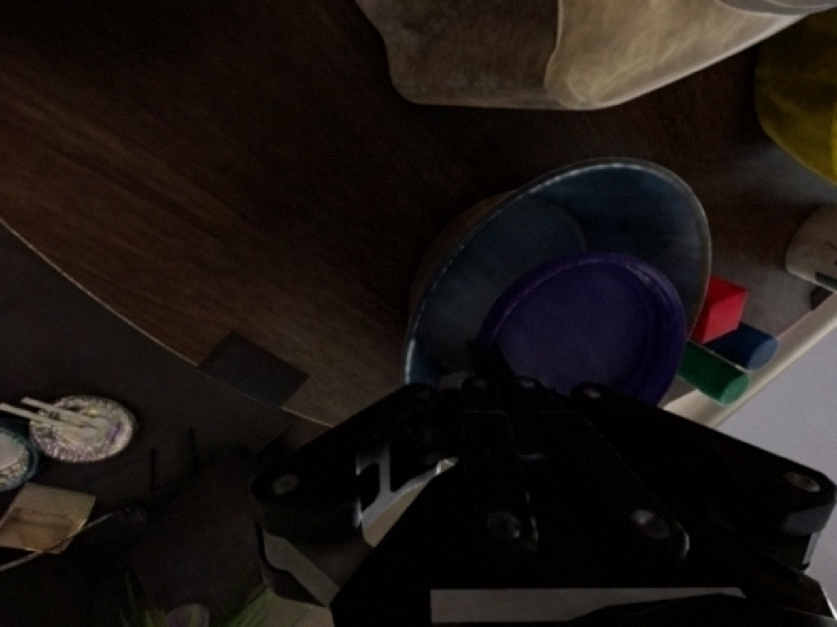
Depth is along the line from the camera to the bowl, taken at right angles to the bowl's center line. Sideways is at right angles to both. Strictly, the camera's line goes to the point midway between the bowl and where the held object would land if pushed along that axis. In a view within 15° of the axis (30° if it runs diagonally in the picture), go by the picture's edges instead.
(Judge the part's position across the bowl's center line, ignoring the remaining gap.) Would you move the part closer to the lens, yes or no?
No
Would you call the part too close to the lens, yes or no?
Yes
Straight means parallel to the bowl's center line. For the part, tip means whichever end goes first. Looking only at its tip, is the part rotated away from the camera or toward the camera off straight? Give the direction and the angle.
Away from the camera, 12°
